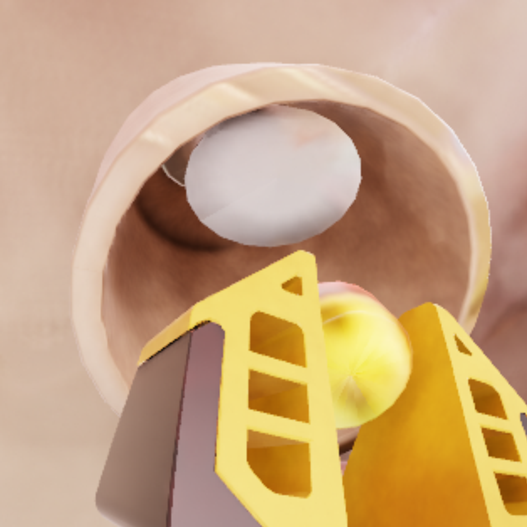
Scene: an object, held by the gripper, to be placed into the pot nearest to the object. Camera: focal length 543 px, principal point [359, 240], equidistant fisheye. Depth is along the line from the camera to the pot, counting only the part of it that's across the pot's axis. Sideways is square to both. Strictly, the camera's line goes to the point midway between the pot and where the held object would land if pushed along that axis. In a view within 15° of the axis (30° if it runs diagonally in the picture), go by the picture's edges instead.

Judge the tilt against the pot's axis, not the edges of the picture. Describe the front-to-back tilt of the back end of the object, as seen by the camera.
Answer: Leaning toward the camera
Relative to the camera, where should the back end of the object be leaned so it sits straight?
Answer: Away from the camera
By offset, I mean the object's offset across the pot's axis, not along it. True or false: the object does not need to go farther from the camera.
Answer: False
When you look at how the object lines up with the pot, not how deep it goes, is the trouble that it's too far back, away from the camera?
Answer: No
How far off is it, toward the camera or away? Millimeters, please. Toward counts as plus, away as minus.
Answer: +2 mm
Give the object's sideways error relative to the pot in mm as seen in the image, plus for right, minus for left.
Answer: -1 mm
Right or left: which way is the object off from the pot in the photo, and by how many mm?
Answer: Left, 1 mm
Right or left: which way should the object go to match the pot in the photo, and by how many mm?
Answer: Right, 1 mm
